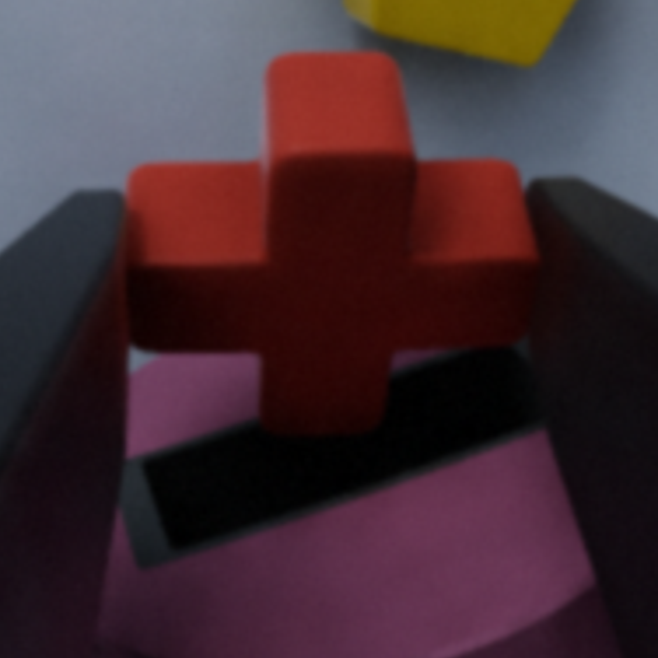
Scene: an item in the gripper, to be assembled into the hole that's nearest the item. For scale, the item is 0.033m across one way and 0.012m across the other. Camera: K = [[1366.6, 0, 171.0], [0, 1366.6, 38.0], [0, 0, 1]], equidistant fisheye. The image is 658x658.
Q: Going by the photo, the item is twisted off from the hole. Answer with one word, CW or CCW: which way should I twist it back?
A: CCW
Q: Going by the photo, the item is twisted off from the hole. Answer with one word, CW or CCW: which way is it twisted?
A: CW
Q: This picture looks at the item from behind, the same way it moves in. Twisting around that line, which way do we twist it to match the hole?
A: Counterclockwise.
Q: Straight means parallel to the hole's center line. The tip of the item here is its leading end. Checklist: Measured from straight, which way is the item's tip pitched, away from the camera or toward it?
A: The tip is pitched 21° away from the camera.
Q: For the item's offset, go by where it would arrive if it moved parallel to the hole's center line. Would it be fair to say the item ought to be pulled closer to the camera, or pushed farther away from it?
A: pulled
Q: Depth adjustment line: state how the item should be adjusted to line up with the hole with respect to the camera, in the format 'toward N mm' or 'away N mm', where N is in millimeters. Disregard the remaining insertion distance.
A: toward 4.1 mm
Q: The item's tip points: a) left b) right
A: a
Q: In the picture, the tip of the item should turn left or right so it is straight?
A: right
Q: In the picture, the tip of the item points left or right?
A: left
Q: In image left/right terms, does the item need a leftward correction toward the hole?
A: No
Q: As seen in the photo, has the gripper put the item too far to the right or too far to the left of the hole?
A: It has put it too far to the left.
